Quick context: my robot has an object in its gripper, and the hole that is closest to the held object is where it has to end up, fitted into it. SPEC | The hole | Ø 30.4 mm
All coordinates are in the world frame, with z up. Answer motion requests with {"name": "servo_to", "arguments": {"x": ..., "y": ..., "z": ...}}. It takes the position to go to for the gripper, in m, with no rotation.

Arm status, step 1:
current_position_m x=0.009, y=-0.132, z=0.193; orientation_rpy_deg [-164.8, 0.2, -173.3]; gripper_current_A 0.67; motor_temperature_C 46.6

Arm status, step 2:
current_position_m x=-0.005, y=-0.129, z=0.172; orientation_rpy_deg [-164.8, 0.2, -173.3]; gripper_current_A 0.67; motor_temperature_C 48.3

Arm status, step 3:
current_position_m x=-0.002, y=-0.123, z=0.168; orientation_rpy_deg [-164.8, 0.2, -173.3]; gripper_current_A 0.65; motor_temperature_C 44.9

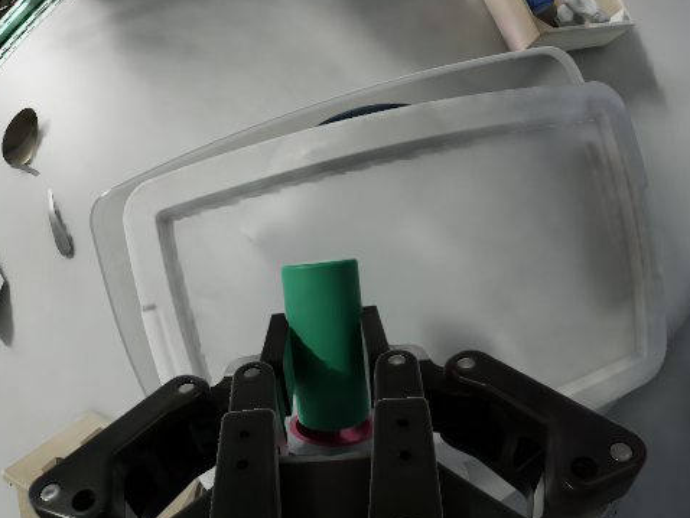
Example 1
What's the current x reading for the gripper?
-0.002 m

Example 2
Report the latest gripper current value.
0.65 A

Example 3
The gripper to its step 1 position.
{"name": "servo_to", "arguments": {"x": 0.009, "y": -0.132, "z": 0.193}}
